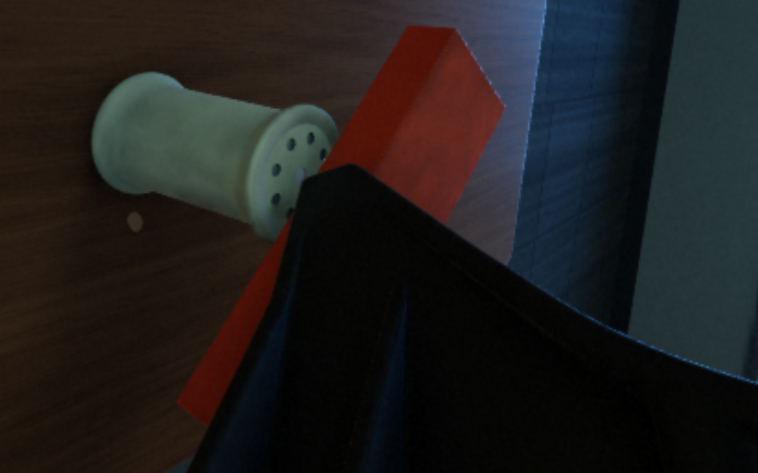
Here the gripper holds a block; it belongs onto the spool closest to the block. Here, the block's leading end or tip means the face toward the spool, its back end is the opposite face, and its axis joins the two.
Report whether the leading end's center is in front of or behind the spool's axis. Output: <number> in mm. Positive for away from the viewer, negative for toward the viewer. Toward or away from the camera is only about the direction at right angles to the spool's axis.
9.0
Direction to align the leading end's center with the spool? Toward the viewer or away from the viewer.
toward
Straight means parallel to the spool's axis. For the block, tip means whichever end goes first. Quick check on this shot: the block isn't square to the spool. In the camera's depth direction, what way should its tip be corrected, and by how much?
Toward the camera, 9°
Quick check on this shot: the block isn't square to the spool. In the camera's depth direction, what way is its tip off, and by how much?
Away from the camera, 9°
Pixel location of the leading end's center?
(341, 225)
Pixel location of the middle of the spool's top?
(301, 175)
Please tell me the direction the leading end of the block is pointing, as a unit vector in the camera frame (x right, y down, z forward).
[-0.74, -0.13, 0.67]
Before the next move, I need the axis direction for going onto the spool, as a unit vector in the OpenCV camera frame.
[-0.83, -0.16, 0.54]
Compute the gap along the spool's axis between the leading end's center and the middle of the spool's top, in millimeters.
7.0 mm
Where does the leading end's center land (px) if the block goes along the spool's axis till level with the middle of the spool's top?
(315, 217)
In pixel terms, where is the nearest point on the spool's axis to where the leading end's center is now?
(328, 183)
